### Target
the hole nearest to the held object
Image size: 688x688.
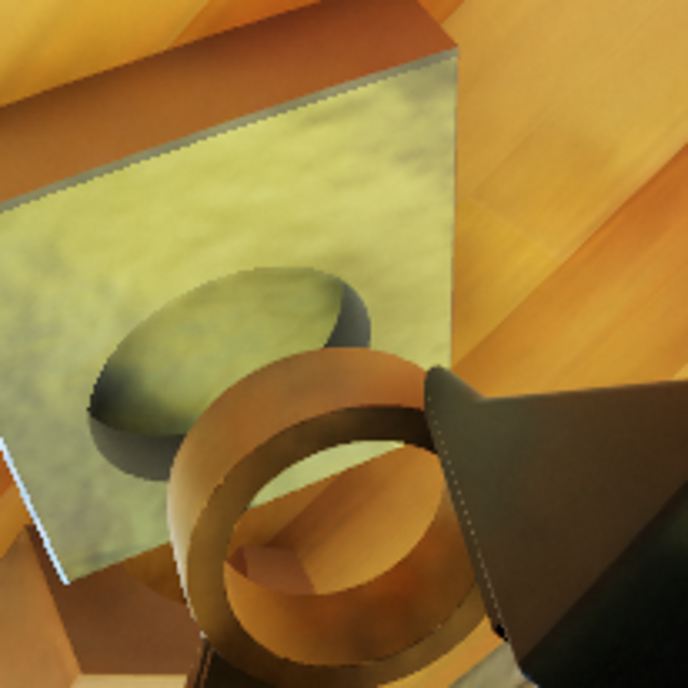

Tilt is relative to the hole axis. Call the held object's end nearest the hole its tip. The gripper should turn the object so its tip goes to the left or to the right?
So the tip goes to the left.

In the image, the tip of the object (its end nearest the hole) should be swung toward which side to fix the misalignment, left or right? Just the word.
left

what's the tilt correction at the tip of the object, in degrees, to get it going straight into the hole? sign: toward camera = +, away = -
+25°

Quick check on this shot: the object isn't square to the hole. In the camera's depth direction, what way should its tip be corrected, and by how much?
Toward the camera, 25°

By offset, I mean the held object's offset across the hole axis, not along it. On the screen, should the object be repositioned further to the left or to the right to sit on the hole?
It should be repositioned further to the left.

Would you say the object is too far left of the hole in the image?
No
